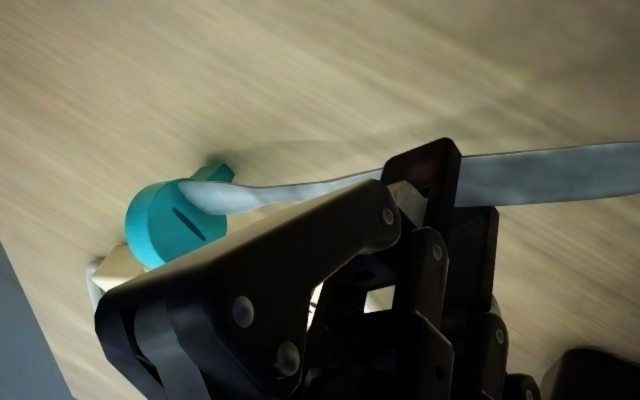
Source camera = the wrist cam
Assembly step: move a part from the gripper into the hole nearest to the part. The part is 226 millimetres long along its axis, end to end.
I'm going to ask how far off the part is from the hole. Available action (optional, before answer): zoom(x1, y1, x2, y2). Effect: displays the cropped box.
zoom(120, 90, 300, 270)
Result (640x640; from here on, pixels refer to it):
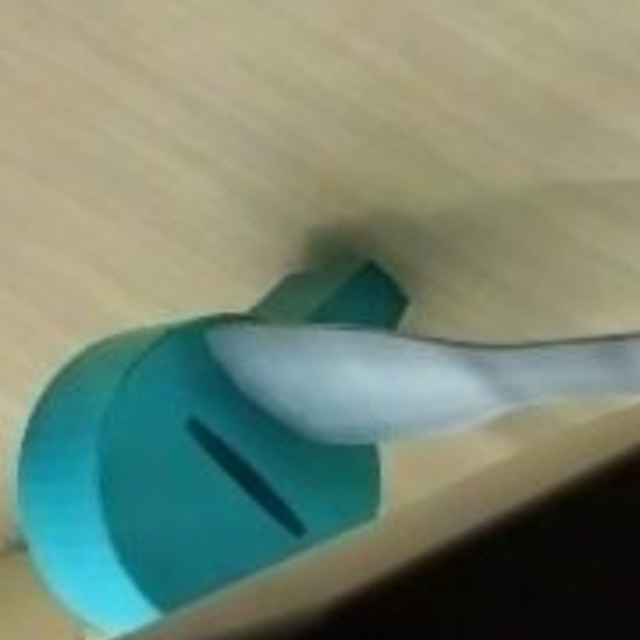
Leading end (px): (244, 385)
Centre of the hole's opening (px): (247, 477)
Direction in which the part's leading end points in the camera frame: [-0.65, 0.03, 0.76]
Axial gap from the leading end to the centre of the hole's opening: 2.0 mm
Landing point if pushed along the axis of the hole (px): (236, 386)
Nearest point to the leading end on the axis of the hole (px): (255, 476)
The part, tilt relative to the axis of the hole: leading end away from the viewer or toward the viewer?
Away
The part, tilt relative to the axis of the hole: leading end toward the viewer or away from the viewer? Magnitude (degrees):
Away, 3°
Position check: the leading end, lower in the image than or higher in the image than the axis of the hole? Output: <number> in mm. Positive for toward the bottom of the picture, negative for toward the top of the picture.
-12.3
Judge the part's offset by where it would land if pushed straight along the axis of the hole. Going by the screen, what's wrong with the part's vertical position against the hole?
It's high
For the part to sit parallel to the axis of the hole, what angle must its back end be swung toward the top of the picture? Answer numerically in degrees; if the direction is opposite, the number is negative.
2
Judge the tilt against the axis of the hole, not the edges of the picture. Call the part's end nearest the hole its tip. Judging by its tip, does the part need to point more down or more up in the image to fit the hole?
down
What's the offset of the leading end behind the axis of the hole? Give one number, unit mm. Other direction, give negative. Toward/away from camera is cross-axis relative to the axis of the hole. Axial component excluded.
-0.1
